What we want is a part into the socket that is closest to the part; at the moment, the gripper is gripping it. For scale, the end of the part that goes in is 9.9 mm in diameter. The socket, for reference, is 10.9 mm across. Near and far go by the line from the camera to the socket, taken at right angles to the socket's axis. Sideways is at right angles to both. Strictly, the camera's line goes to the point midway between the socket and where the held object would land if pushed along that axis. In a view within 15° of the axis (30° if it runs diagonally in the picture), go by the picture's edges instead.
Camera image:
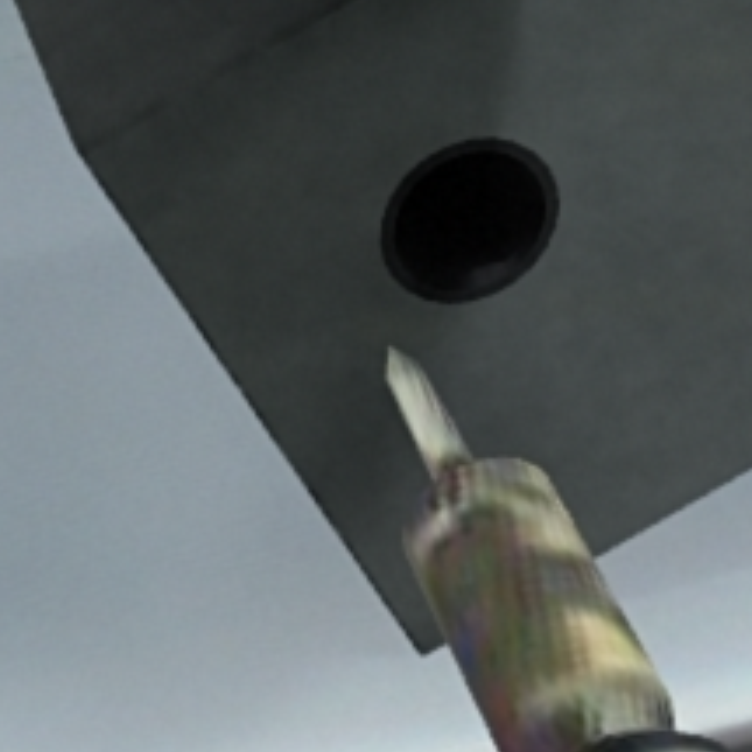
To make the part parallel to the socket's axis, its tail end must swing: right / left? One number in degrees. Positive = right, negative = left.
1
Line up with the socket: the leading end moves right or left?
right
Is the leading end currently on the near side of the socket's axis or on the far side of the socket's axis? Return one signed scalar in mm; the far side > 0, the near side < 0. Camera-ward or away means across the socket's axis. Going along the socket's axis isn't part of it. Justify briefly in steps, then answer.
Leading end at (389, 345), socket at (470, 222)
Gap along the axis ≈ 3.9 mm
Pushed straight in, it lands at (372, 314)
Its miss has a component of 27.5 px to the far side
Scale that way ≈ 11.61 px/mm
Offset = 27.5 / 11.61 = 2.4 mm
=> 2.4
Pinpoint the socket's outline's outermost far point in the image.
(501, 277)
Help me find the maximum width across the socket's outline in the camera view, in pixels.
162 px
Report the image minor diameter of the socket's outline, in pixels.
129 px
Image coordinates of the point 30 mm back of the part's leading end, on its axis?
(542, 642)
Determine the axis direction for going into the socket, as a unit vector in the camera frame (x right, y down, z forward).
[-0.35, -0.61, 0.71]
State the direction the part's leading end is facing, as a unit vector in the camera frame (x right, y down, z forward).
[-0.33, -0.63, 0.70]
